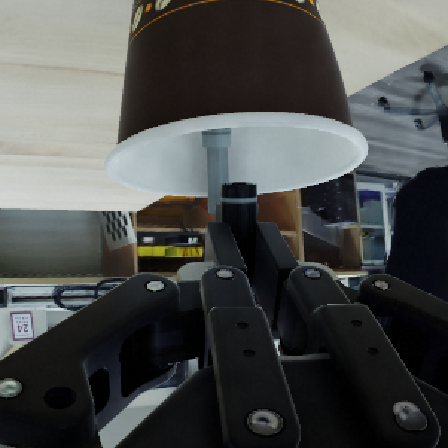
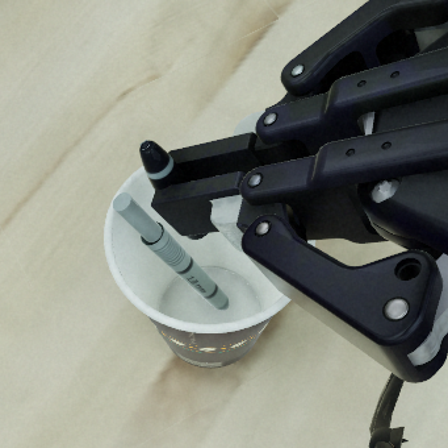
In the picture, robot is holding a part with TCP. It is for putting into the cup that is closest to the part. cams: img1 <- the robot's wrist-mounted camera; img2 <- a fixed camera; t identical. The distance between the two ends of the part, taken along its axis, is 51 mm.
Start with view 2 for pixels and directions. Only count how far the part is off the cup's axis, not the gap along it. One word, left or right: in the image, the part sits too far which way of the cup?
left
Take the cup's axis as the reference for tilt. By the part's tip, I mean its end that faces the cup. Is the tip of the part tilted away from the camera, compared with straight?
No
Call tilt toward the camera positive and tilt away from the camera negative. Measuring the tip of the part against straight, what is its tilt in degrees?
+5°
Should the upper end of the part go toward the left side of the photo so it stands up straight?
No
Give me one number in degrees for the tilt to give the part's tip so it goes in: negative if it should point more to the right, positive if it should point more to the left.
+17°
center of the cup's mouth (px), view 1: (237, 169)
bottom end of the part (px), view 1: (238, 183)
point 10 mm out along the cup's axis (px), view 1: (239, 198)
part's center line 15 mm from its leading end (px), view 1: (238, 226)
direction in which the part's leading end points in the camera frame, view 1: [-0.03, -0.98, -0.20]
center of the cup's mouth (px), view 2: (208, 231)
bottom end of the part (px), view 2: (197, 226)
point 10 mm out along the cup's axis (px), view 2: (208, 219)
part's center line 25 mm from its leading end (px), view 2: (175, 191)
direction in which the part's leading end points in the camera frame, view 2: [0.34, 0.38, 0.86]
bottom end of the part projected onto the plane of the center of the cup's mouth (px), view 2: (197, 231)
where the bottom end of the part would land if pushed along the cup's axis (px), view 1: (237, 172)
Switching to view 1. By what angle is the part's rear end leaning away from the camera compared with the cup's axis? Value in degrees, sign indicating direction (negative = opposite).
18
